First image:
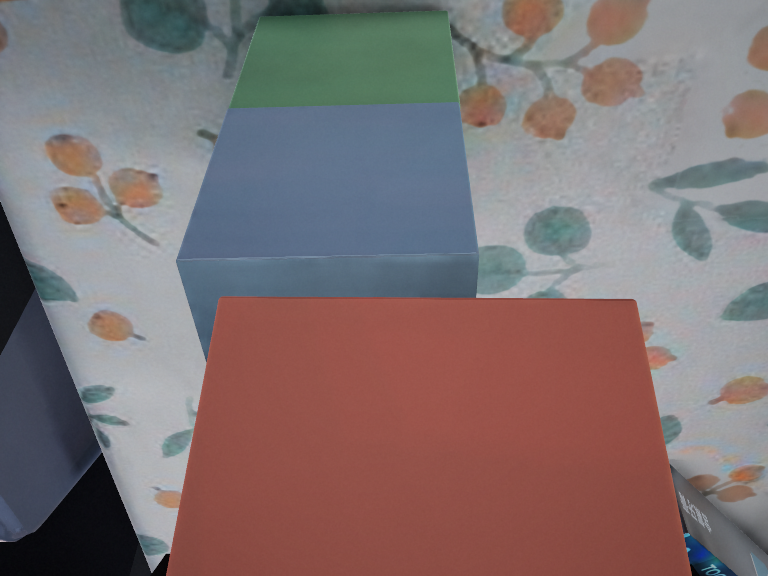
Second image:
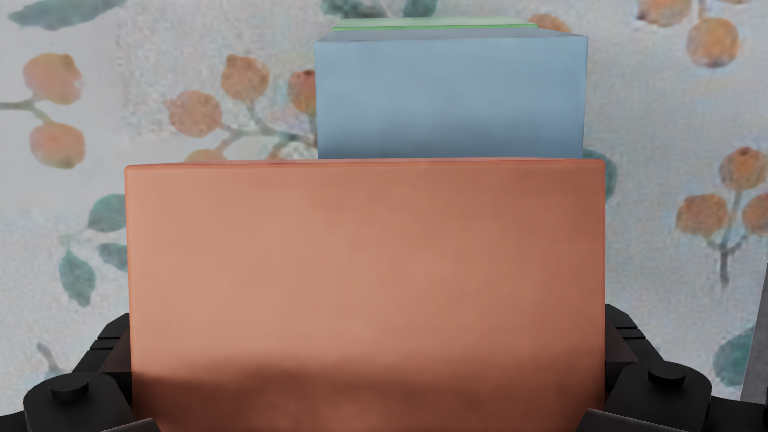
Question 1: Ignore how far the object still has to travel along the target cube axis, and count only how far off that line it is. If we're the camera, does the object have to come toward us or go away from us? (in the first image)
away from us

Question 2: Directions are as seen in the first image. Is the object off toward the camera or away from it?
toward

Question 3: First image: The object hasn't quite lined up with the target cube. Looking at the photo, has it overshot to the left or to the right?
It has overshot to the right.

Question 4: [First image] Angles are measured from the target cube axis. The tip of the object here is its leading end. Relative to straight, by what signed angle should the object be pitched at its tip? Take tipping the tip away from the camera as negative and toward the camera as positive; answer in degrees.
-12°

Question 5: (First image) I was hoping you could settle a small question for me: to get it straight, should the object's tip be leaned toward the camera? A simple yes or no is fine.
No

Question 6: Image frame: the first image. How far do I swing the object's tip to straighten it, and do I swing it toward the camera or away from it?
12°, away from the camera
